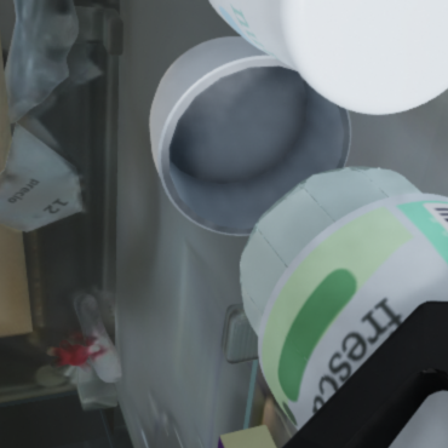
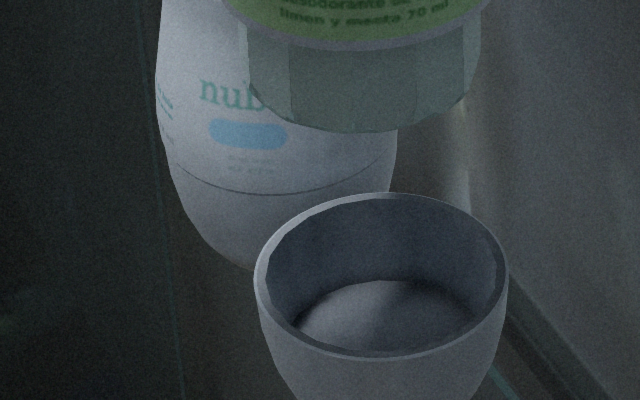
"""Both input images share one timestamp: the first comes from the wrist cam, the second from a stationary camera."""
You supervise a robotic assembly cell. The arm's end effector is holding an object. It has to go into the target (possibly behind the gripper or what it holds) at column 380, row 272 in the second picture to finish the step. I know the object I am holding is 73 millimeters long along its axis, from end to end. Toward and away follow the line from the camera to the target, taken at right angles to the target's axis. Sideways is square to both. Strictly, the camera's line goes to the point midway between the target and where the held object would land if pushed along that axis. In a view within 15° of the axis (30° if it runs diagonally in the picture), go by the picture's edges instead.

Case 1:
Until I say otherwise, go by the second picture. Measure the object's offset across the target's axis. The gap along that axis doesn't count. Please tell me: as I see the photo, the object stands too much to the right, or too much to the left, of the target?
Too much to the left

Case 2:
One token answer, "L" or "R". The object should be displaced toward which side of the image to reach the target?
R

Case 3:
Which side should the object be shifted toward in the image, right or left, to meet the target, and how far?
Right, 2.1 mm

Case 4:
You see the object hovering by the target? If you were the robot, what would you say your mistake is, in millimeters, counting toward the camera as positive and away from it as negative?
-1.2 mm

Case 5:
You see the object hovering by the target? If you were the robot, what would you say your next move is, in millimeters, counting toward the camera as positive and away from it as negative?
+1.2 mm

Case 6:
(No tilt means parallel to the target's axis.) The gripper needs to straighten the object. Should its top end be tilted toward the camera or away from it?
toward

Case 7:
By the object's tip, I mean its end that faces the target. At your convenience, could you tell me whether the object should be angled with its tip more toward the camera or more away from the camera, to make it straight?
Away

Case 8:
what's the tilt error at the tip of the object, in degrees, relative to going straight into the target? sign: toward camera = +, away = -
+3°
